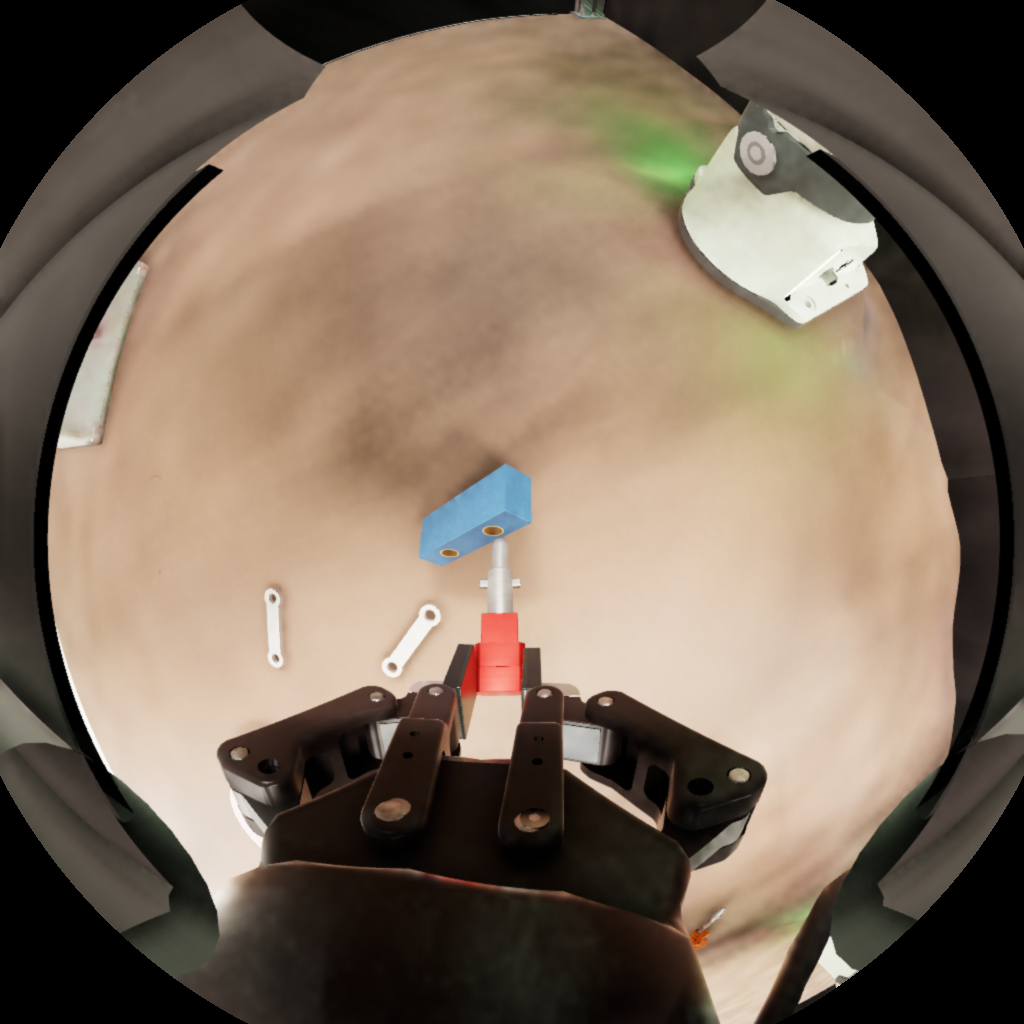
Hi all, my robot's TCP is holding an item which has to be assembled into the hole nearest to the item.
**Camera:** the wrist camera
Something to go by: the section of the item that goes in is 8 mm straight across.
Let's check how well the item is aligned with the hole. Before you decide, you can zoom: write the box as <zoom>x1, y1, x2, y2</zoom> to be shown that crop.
<zoom>430, 510, 530, 610</zoom>
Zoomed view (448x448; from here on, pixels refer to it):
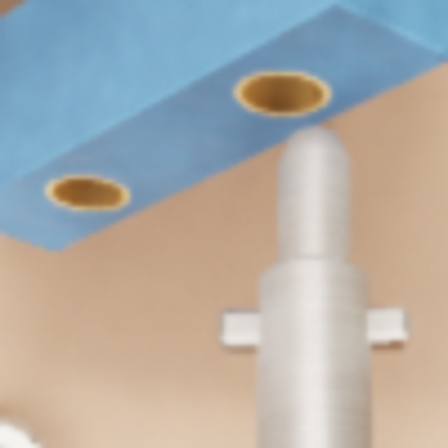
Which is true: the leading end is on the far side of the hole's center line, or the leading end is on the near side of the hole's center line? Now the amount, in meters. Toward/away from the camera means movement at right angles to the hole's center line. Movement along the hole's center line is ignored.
0.000 m
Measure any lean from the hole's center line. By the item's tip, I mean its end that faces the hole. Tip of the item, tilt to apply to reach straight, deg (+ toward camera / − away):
5°
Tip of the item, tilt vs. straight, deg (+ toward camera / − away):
-5°
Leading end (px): (314, 138)
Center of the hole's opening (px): (282, 93)
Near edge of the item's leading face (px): (315, 122)
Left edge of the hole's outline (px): (241, 92)
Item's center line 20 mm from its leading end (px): (314, 297)
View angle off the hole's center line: 62 degrees
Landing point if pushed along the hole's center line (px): (315, 96)
